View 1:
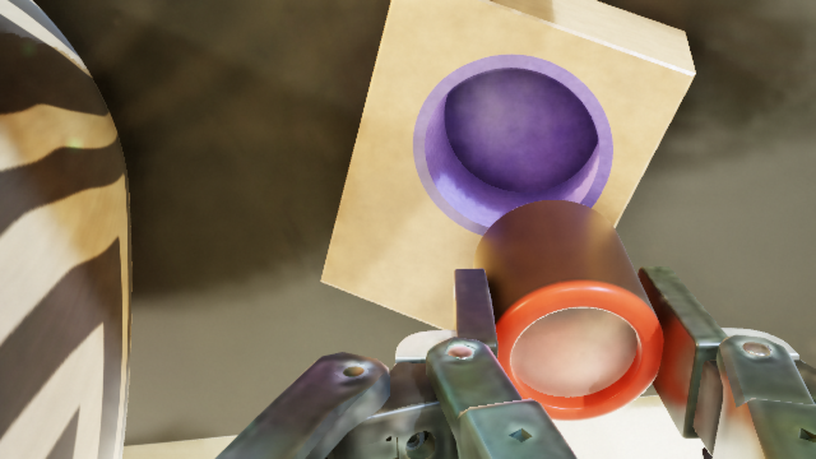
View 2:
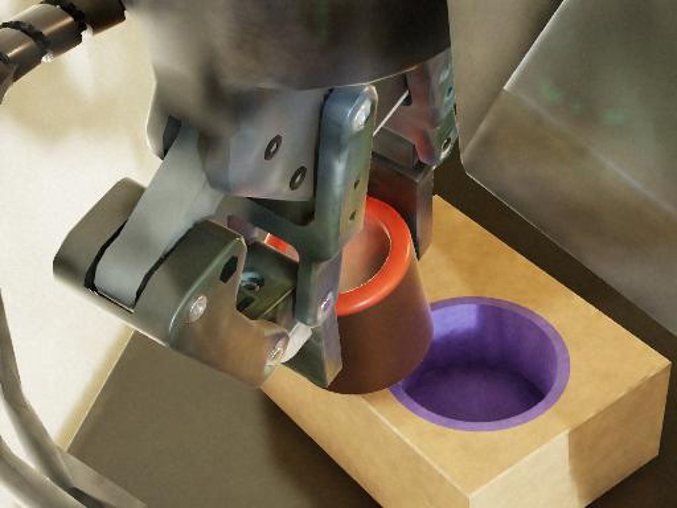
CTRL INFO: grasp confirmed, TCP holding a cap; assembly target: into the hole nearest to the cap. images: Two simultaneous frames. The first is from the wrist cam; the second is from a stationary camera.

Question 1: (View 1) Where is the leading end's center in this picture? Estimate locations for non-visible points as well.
[547, 265]

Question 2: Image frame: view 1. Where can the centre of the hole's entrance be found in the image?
[509, 154]

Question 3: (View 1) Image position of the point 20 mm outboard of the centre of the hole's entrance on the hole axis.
[497, 189]

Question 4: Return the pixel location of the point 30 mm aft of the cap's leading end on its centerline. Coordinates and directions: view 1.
[566, 340]

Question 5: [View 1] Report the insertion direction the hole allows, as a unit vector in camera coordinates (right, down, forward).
[0.26, -0.49, 0.83]

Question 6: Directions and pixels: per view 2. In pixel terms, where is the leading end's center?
[361, 333]

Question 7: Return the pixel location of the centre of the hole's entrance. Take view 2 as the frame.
[474, 360]

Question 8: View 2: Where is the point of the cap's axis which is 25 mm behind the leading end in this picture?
[342, 276]

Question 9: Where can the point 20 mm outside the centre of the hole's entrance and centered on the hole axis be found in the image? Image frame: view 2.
[475, 304]

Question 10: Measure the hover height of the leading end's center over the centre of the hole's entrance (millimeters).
5.0 mm

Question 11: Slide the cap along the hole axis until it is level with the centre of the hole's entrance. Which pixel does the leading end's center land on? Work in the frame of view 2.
[362, 347]

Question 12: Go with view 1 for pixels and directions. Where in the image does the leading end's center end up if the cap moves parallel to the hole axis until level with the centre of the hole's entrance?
[549, 255]

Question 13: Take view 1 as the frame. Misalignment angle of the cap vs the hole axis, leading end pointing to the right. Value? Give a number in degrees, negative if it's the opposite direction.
-13

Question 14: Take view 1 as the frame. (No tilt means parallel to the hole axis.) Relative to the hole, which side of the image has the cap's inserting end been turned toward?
Left

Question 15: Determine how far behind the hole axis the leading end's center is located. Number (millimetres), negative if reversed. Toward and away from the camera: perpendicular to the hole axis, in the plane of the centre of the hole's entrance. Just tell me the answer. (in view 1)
25.7

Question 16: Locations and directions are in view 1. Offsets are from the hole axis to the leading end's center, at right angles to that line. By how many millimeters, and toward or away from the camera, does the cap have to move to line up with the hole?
25.7 mm toward the camera.
